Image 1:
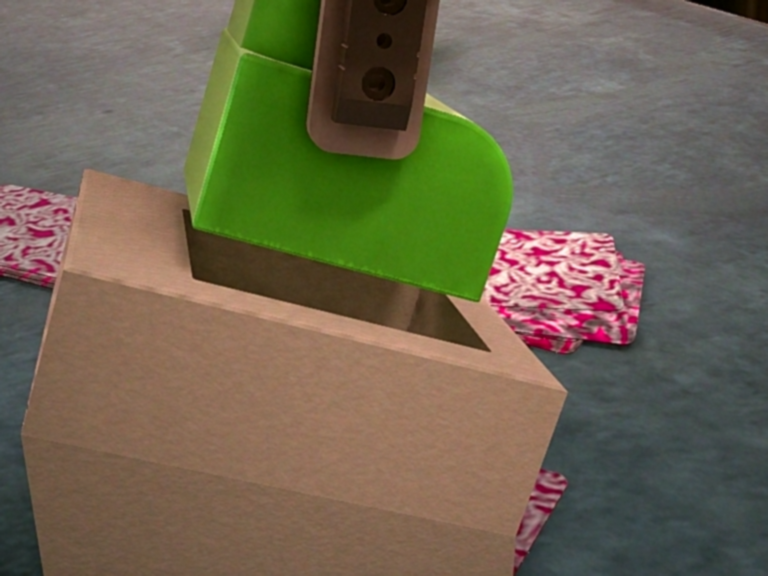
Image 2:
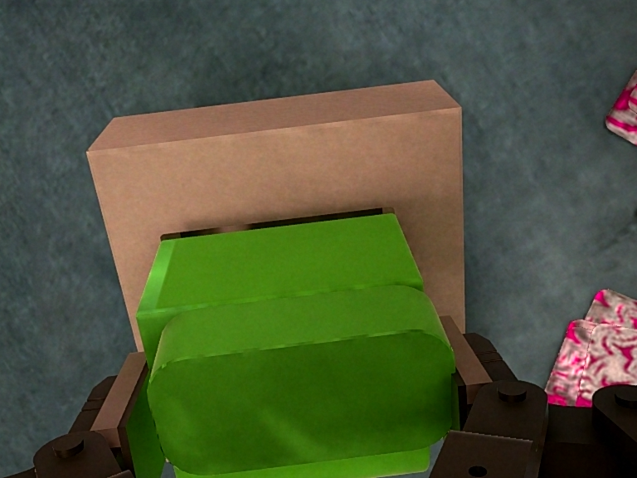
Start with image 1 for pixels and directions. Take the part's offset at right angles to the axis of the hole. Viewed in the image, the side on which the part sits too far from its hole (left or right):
Left
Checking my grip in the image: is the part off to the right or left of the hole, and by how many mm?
Left, 4.0 mm
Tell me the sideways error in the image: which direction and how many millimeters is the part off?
Left, 4.0 mm
